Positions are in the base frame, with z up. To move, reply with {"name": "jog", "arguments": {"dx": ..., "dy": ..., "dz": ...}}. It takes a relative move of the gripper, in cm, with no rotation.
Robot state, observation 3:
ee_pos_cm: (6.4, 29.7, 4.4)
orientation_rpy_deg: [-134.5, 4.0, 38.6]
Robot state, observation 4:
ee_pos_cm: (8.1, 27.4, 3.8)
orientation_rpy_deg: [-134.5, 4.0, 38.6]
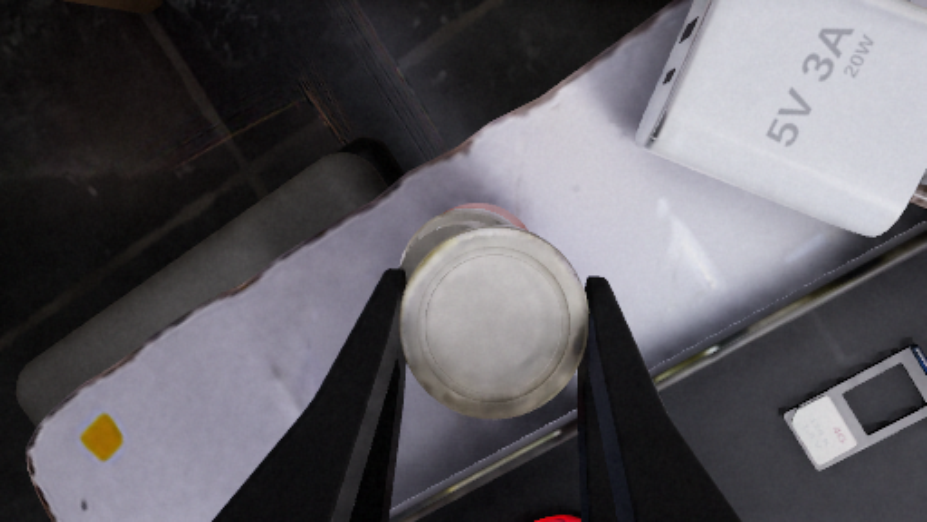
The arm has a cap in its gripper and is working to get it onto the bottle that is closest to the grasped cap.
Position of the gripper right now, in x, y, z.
(8.1, 27.4, 3.8)
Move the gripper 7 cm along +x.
{"name": "jog", "arguments": {"dx": 7.0, "dy": 0.0, "dz": 0.0}}
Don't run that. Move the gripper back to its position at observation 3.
{"name": "jog", "arguments": {"dx": -1.7, "dy": 2.3, "dz": 0.6}}
